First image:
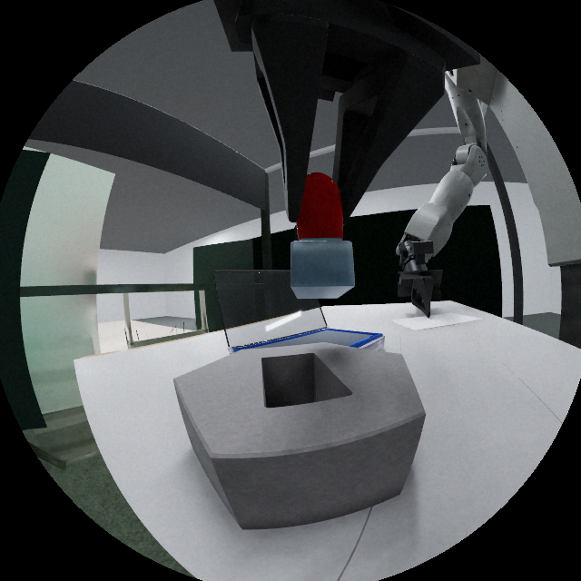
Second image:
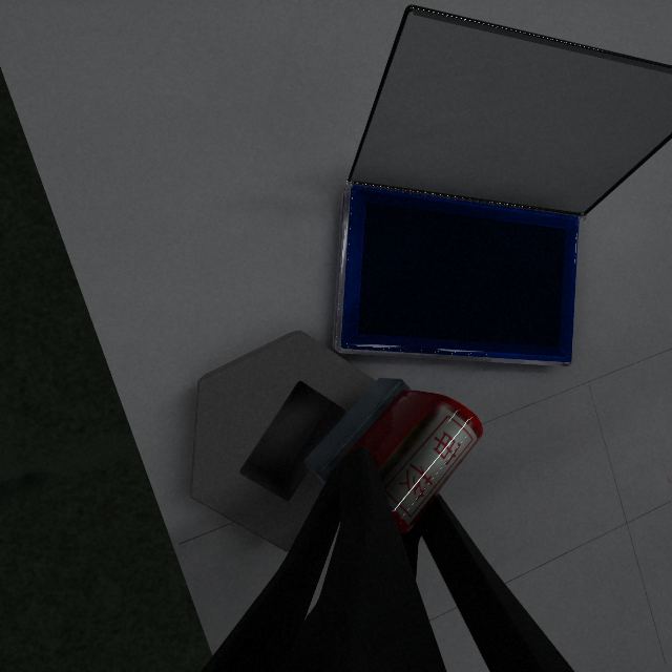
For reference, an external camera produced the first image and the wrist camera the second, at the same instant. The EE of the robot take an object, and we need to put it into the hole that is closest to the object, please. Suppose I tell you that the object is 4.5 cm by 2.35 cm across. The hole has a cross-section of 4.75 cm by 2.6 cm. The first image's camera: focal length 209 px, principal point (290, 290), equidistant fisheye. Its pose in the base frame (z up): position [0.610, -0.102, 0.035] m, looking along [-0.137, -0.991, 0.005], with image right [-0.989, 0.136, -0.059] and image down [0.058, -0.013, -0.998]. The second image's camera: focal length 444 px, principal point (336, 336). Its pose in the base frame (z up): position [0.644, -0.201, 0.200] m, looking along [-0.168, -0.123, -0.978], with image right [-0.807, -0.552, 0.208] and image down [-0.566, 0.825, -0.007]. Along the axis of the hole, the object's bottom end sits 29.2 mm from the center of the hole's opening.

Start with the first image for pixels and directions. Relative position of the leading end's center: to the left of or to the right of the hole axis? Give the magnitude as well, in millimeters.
11 mm right

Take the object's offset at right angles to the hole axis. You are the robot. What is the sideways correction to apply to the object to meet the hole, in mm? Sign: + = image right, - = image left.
-11 mm

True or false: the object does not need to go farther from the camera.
True

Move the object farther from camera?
No

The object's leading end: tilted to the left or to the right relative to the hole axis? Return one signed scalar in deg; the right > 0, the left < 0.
-3

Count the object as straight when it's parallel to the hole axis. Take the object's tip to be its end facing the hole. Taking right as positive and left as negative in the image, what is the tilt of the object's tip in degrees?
-3°

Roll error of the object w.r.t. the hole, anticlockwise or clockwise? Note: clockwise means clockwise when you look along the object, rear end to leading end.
clockwise

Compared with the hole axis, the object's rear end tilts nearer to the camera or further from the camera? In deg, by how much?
8° further

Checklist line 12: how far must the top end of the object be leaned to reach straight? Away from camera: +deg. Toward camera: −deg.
-8°

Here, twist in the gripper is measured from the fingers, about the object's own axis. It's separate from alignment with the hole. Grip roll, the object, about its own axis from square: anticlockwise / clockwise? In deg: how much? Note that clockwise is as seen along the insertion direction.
13° clockwise

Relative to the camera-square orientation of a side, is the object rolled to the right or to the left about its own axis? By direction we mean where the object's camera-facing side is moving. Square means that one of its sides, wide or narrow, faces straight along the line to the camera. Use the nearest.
right

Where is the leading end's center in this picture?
(319, 293)

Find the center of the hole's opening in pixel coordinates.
(296, 372)

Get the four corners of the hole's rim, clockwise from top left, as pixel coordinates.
(261, 357), (313, 352), (354, 394), (264, 408)

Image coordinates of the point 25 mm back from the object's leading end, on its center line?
(318, 242)

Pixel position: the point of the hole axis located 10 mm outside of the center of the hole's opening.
(295, 348)

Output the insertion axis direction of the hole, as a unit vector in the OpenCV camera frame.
[0.06, 1.00, -0.01]

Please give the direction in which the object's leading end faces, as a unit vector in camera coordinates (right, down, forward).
[0.00, 0.99, -0.13]

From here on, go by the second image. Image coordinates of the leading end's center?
(362, 438)

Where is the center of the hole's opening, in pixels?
(293, 440)

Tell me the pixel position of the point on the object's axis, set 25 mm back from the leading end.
(391, 449)

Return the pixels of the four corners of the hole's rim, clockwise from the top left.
(299, 379), (346, 410), (288, 502), (238, 472)

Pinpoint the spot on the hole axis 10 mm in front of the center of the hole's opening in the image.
(296, 446)

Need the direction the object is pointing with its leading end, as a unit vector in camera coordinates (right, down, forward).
[-0.33, 0.07, 0.94]

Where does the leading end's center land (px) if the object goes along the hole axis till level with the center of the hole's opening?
(345, 424)

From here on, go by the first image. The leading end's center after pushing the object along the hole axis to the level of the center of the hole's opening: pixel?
(322, 354)

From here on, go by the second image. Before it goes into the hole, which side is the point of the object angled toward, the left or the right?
It's angled toward the left.

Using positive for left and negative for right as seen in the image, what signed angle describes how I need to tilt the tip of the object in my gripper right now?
-7°
